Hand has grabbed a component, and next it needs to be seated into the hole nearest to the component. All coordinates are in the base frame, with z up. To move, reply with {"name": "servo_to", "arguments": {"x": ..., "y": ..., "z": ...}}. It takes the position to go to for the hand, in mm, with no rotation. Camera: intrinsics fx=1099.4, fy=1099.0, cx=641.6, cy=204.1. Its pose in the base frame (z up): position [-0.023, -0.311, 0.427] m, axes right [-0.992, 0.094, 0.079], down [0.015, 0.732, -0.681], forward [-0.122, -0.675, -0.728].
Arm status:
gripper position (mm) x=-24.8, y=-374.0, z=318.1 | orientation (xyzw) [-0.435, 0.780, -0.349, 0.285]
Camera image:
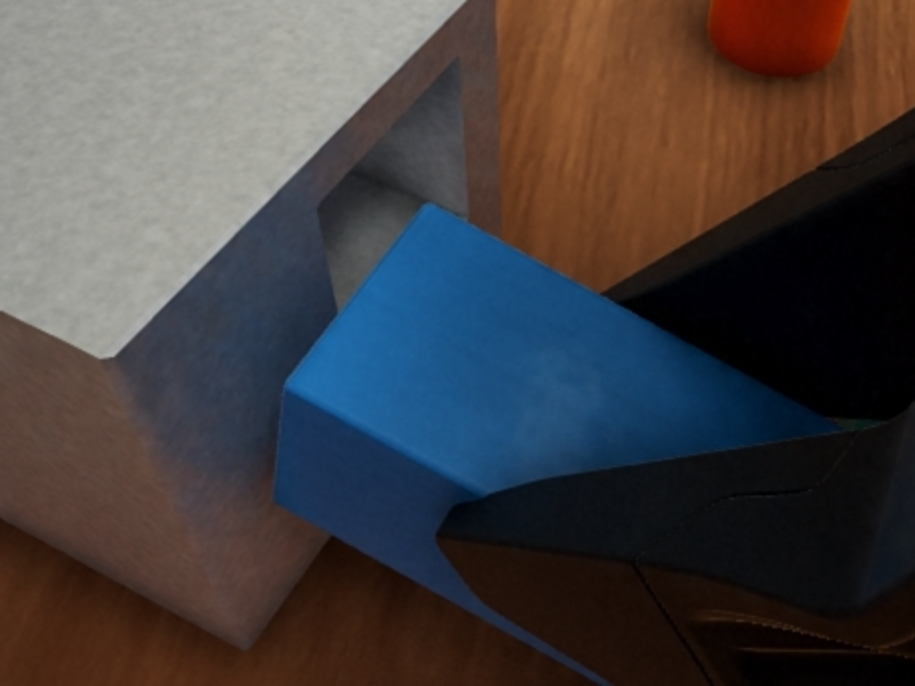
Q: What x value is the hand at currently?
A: -24.8
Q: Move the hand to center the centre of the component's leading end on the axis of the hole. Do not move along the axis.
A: {"name": "servo_to", "arguments": {"x": -34.7, "y": -391.1, "z": 320.0}}
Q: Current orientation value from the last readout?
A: [-0.435, 0.780, -0.349, 0.285]
